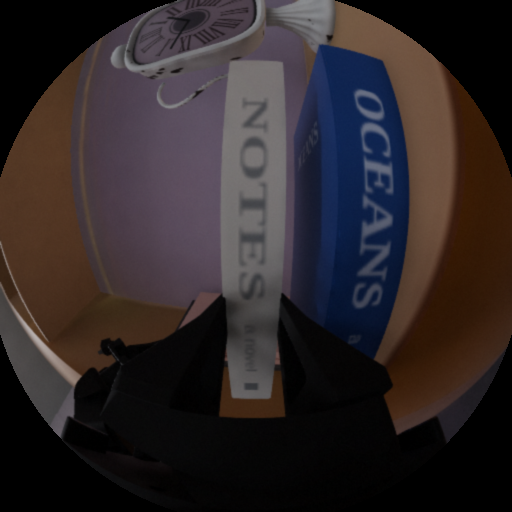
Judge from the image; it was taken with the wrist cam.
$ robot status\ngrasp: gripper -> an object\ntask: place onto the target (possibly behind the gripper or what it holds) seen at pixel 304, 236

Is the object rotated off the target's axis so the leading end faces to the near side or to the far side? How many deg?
Far side, 5°

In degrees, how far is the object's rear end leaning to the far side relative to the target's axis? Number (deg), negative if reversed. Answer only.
-5

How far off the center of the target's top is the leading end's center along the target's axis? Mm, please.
30 mm

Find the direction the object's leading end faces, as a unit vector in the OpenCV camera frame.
[1.00, 0.02, 0.01]

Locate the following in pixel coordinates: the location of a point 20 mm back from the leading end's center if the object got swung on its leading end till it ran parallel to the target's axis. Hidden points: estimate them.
[248, 235]

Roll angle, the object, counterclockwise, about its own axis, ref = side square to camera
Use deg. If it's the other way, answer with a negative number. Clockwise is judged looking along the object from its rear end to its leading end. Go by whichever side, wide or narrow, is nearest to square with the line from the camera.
-7

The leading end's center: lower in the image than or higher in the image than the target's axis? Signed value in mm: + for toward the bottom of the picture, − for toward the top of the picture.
0

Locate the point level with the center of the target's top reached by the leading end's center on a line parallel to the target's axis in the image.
[301, 237]

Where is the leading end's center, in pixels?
[270, 236]

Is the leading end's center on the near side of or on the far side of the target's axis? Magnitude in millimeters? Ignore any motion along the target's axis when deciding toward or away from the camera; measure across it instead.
Can't tell exactly from this view: probably between 2 mm to the far side and 23 mm to the far side. I'd look again from closer, or from another side.
